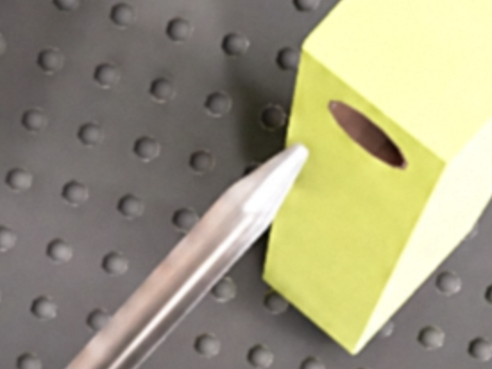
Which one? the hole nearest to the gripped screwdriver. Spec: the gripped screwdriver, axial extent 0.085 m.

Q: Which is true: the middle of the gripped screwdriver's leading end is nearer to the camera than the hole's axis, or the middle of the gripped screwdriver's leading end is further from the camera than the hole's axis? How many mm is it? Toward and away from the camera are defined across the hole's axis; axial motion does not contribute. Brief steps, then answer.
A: Leading end at (303, 146), hole at (367, 135)
Gap along the axis ≈ 5.4 mm
Pushed straight in, it lands at (346, 100)
Its miss has a component of 12.1 px nearer to the camera
Scale that way ≈ 3.16 px/mm
Offset = 12.1 / 3.16 = 3.8 mm
So: 3.8 mm nearer

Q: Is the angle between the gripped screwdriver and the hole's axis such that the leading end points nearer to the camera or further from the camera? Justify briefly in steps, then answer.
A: If it were straight, the gripped screwdriver would be seen about 76° from end-on
It's seen about 96° from end-on
Its tail end leans 96 - 76 = 20° further from the camera, so its leading end points nearer to the camera
So: Nearer
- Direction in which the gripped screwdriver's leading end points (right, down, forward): [0.60, -0.70, -0.38]
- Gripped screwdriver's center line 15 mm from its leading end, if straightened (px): (187, 272)
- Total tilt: 20°
